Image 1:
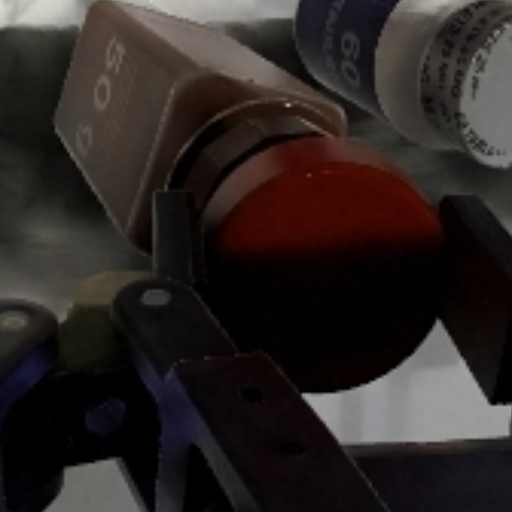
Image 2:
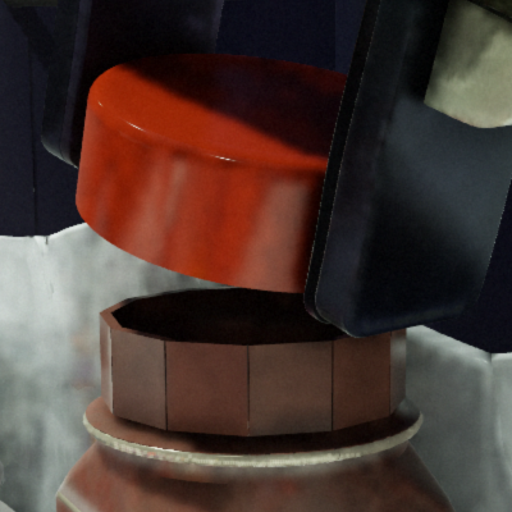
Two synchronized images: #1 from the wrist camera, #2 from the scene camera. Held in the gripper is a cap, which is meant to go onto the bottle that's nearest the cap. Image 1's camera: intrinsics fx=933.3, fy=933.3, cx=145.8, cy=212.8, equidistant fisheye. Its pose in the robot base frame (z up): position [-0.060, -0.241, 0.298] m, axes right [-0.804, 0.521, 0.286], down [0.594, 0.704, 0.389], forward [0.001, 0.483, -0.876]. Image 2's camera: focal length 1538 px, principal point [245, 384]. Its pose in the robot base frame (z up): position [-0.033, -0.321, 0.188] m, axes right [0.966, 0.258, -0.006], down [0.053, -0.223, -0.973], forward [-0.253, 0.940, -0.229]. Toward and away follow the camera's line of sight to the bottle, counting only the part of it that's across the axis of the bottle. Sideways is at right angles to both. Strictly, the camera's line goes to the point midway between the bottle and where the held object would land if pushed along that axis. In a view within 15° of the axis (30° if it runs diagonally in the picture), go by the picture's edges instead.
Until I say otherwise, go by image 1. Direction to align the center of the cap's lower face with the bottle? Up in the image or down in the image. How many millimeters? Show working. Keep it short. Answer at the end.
Leading end at [314, 253], bottle at [288, 225]
Gap along the axis ≈ 11.4 mm
Pushed straight on, it lands at [288, 228]
Its miss has a component of 1.7 px down in the image
Scale that way ≈ 5.24 px/mm
Offset = 1.7 / 5.24 = 0.3 mm
Final answer: 0.3 mm up

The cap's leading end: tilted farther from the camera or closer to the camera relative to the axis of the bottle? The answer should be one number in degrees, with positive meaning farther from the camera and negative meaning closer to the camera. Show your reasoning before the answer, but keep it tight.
Leading end at [314, 253]
10 mm back along its center line: [324, 276]
If it were straight, that would be at [339, 278]
The difference has a component of 10.9 px closer to the camera
At about 4.48 px/mm, that's 10.9 / 4.48 = 2.4 mm
Its rear end leans asin(2.4 / 10) = 14° that way, so its leading end points farther from the camera
Final answer: 14
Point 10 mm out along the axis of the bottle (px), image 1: [311, 247]
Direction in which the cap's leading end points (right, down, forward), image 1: [0.00, -0.35, 0.94]
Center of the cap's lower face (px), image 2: [255, 218]
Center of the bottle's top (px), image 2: [252, 310]
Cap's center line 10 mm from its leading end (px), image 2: [266, 141]
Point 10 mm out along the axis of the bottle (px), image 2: [252, 230]
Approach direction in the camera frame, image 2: [0.01, 0.97, 0.23]
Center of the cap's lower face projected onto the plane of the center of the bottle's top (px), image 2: [255, 310]

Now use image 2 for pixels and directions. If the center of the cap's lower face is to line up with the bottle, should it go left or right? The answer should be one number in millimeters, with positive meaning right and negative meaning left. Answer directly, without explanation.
-0.3
